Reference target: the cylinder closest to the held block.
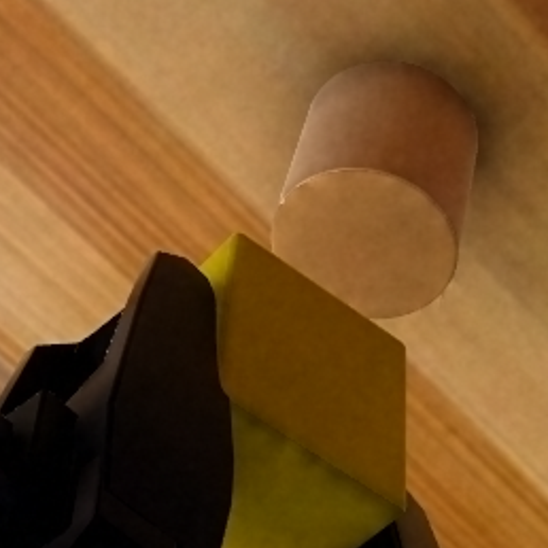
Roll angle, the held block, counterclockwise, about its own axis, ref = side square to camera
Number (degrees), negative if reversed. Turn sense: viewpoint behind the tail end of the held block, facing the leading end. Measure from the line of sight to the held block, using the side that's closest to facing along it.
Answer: -34

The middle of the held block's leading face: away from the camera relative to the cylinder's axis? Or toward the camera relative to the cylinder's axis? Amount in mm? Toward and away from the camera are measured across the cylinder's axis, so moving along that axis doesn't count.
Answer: 7.0 mm toward

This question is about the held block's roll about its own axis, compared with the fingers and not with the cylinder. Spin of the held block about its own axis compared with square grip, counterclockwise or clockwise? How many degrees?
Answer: 10° counterclockwise

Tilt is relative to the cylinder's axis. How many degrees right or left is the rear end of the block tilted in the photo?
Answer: 7° right.

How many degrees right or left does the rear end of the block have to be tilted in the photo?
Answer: 7° left.

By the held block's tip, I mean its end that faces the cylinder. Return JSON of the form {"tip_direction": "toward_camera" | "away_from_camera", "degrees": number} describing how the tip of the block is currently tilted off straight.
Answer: {"tip_direction": "away_from_camera", "degrees": 2}

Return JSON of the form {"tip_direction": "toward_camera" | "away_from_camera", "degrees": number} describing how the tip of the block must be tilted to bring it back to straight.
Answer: {"tip_direction": "toward_camera", "degrees": 2}

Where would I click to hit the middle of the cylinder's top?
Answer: [363, 248]

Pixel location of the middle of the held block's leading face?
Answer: [251, 352]

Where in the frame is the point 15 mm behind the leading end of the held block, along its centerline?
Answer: [242, 435]

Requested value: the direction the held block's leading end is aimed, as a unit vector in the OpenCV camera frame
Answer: [0.04, -0.62, 0.78]

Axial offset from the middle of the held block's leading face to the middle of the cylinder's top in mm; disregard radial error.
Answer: 35.2 mm

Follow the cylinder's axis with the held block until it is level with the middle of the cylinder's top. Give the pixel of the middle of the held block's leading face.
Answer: [302, 191]

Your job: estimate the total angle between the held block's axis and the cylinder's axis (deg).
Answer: 8
